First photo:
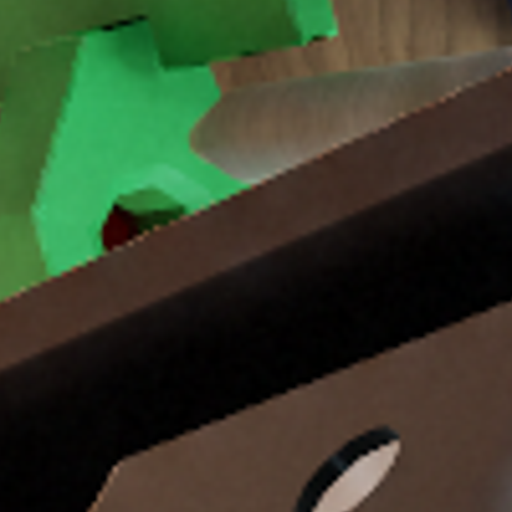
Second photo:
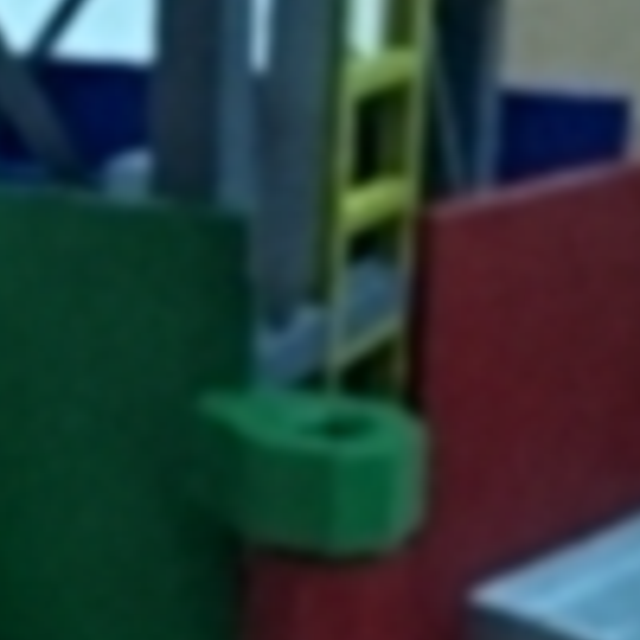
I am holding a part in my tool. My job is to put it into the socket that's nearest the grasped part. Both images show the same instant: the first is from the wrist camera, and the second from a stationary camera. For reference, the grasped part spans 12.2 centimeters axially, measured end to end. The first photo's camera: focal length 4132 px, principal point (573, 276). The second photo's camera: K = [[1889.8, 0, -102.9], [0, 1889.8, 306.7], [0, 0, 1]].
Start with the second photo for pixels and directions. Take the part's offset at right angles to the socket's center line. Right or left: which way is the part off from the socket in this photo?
It's off to the left.

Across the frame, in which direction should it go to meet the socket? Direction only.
right

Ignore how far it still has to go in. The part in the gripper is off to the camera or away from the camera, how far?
Away from the camera, 3.0 mm.

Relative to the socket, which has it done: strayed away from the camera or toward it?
away
